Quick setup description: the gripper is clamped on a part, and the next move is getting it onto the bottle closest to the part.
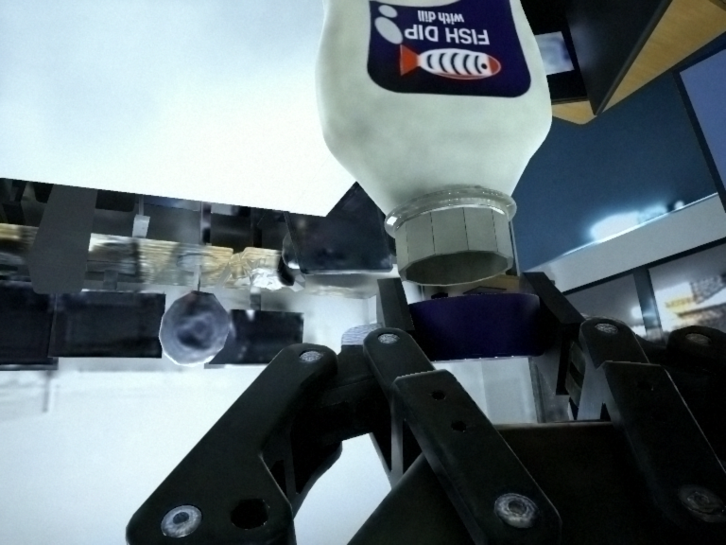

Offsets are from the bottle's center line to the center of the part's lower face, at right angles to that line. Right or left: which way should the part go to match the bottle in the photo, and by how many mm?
Left, 2.2 mm

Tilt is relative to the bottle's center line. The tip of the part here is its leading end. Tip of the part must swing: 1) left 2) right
1

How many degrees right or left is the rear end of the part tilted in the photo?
2° left.

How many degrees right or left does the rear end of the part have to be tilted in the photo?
2° right.

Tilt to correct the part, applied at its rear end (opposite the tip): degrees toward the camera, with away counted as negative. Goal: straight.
6°

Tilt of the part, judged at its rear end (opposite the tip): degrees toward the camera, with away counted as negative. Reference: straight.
-6°
